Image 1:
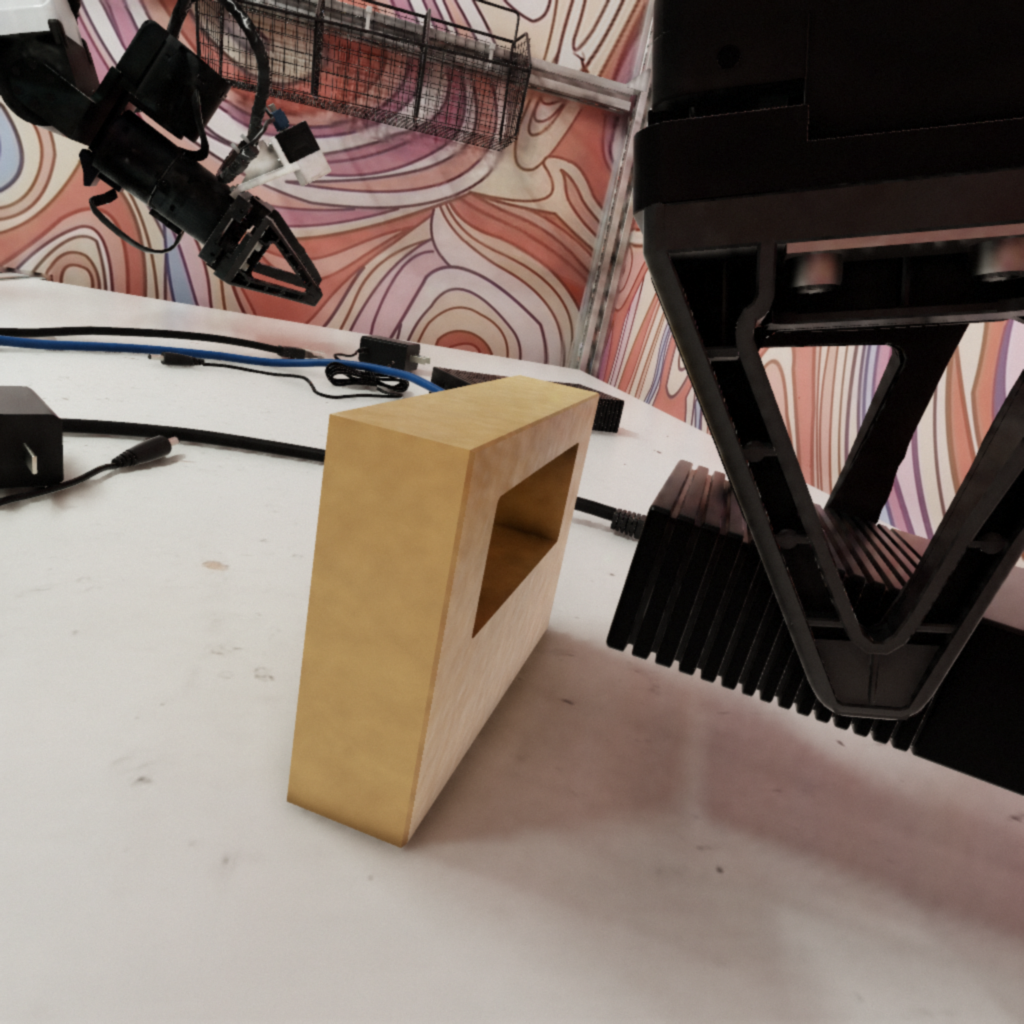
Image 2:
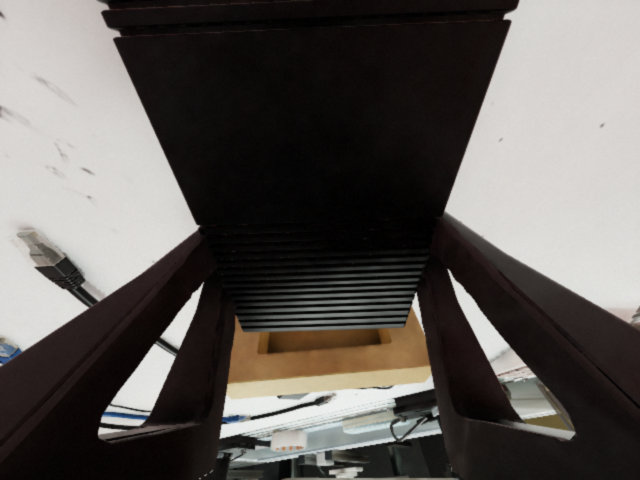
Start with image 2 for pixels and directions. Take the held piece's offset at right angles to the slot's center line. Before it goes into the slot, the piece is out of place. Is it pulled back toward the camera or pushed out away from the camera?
Pulled back
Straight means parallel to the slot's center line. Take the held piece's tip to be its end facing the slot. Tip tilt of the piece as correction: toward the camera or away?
As correction, the tip should be tilted 3.3° away from the camera.
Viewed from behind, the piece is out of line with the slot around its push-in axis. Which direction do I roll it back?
Counterclockwise
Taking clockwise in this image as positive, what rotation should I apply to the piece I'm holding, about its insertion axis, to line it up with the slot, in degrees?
-2.9°
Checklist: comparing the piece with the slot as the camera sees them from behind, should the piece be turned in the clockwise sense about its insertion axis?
No
